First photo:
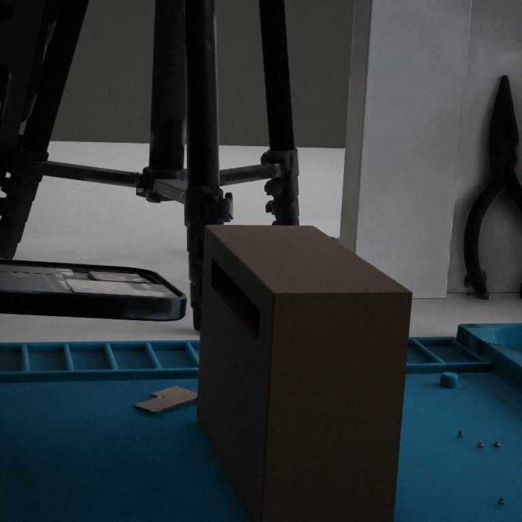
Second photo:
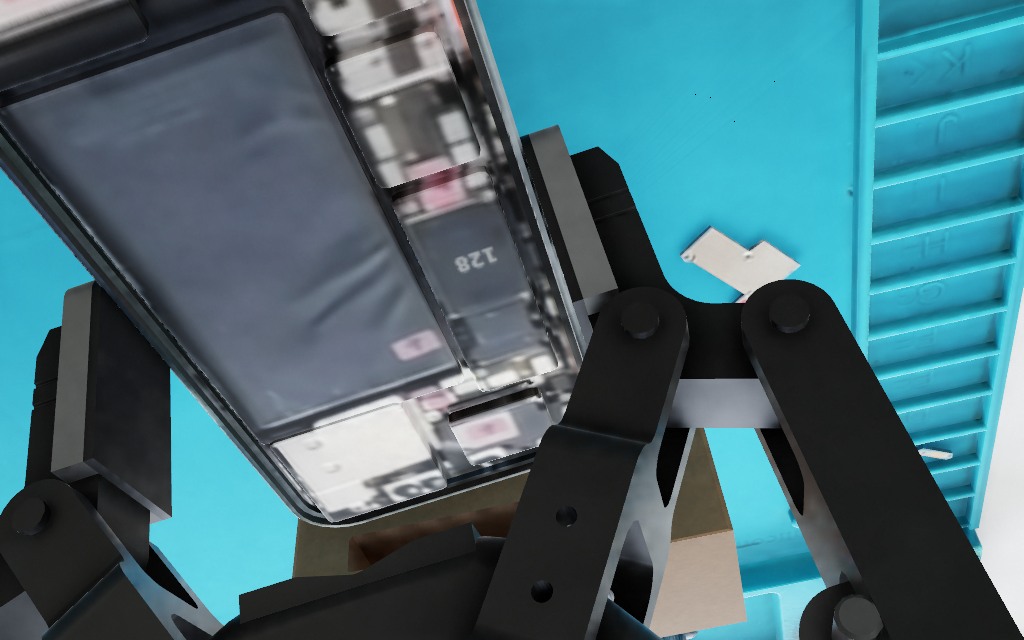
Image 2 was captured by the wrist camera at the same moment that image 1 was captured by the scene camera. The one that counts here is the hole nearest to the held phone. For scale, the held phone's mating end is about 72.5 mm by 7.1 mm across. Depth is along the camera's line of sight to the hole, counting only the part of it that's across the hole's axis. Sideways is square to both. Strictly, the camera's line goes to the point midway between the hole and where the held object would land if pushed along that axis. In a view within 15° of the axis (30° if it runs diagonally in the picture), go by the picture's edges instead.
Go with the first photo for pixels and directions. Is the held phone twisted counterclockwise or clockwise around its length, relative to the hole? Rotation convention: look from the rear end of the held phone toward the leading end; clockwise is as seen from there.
Counterclockwise

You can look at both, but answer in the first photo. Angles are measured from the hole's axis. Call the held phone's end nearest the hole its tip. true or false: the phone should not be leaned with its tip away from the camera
true

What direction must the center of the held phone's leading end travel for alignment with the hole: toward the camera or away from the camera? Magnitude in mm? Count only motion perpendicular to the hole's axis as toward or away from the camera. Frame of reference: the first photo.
Away, 2.4 mm

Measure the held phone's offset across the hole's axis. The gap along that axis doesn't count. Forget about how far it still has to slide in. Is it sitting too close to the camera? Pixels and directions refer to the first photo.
Yes

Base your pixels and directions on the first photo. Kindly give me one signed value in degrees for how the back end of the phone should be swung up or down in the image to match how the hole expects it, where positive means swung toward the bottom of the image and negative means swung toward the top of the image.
+4°
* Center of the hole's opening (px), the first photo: (233, 296)
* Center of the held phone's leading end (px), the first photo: (170, 293)
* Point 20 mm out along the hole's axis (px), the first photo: (174, 297)
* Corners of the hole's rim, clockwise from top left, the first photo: (211, 257), (260, 310), (258, 343), (210, 285)
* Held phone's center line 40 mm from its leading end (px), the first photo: (49, 286)
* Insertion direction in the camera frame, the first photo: [0.97, 0.00, 0.24]
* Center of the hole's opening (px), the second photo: (495, 524)
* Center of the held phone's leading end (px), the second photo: (463, 480)
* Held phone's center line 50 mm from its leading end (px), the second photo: (386, 344)
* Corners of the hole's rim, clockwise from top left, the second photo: (349, 537), (644, 475), (651, 510), (347, 572)
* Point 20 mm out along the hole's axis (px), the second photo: (473, 476)
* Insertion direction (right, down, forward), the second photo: [0.24, 0.69, 0.68]
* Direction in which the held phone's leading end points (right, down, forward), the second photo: [0.26, 0.64, 0.72]
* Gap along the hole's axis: 21.8 mm
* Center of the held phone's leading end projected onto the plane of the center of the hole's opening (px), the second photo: (487, 532)
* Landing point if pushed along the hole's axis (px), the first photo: (234, 292)

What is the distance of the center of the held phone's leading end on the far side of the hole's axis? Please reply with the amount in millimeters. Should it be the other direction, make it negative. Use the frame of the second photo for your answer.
-1.2

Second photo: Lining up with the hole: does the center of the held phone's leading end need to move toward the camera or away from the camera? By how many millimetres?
Away, 1.2 mm

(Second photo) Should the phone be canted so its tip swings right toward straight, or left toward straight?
Left

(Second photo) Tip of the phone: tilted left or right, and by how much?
Right by 3°
